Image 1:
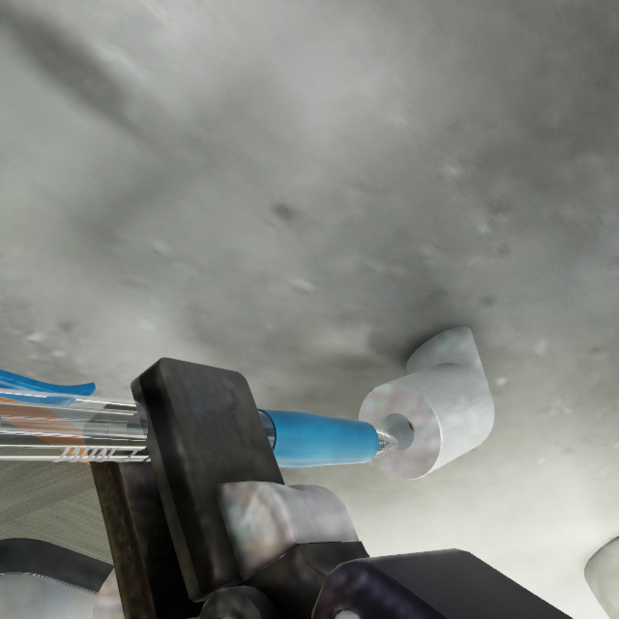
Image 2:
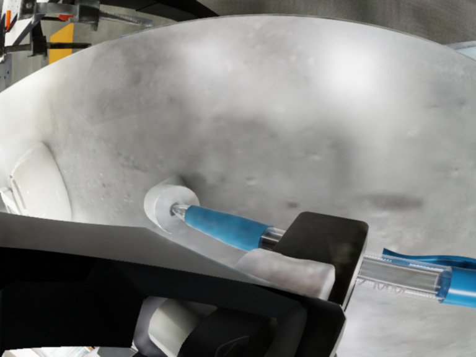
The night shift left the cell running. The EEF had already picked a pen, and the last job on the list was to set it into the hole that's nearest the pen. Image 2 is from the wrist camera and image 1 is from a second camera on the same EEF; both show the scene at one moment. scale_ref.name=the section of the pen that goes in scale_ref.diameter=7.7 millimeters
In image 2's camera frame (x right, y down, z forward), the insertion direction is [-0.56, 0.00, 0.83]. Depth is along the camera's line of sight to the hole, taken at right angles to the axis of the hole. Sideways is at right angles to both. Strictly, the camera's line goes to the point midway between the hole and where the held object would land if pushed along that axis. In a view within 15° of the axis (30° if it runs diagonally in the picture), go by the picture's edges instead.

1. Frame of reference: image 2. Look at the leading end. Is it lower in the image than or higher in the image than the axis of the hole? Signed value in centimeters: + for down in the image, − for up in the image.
-0.01

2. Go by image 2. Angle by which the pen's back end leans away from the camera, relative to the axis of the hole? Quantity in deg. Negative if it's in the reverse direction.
17.1

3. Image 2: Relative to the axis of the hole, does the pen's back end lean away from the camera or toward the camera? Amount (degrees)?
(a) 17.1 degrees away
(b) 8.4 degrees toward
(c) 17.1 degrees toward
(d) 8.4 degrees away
a

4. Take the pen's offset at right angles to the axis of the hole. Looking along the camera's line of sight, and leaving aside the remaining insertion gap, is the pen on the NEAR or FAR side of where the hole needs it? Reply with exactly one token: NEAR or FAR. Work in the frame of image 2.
NEAR

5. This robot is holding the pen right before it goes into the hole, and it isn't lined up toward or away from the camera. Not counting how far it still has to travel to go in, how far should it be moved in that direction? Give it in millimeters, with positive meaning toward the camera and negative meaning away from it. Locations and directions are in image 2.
-2.8 mm
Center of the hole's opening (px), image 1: [397, 431]
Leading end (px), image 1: [391, 443]
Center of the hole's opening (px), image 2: [178, 210]
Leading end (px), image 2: [174, 208]
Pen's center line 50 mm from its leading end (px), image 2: [257, 238]
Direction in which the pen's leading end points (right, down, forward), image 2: [-0.76, -0.12, 0.64]
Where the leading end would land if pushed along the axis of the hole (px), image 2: [173, 208]
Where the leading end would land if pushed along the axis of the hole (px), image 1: [396, 441]

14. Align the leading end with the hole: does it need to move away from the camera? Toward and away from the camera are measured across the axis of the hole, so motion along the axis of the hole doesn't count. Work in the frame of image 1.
No

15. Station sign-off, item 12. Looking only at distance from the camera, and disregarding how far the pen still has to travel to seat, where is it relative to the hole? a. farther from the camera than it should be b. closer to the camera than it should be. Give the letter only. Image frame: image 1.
a
